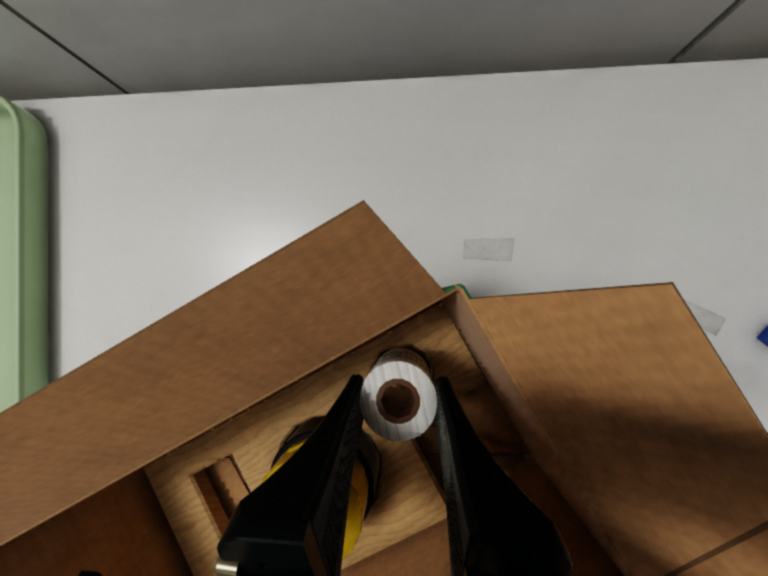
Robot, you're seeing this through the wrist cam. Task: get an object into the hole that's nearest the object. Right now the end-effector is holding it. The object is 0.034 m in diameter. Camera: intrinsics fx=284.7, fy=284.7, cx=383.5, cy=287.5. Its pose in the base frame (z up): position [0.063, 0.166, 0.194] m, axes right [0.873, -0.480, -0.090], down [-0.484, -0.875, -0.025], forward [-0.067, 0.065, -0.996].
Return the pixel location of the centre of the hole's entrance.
[401, 376]
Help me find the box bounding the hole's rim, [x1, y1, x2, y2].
[370, 344, 433, 408]
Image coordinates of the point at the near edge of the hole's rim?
[405, 343]
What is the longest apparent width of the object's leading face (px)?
59 px
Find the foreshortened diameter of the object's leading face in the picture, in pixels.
56 px
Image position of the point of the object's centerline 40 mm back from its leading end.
[398, 396]
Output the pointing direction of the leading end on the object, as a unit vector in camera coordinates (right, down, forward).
[0.09, 0.09, 0.99]
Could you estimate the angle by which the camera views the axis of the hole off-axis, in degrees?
16 degrees
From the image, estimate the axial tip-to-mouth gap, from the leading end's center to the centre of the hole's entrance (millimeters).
3.8 mm
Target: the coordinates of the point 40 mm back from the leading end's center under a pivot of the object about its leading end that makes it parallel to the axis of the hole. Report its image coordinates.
[398, 402]
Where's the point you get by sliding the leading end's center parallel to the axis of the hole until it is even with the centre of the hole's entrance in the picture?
[401, 375]
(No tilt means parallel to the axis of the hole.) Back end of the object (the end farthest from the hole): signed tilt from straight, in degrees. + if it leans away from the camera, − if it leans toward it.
-4°
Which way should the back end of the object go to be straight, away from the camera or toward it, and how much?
Away from the camera, 4 degrees.
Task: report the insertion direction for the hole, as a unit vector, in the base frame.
[0.00, 0.00, -1.00]
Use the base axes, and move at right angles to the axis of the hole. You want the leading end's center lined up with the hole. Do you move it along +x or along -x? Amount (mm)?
+x, 0.2 mm
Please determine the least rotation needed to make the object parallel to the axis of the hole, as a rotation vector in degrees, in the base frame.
[3, -2, 0]
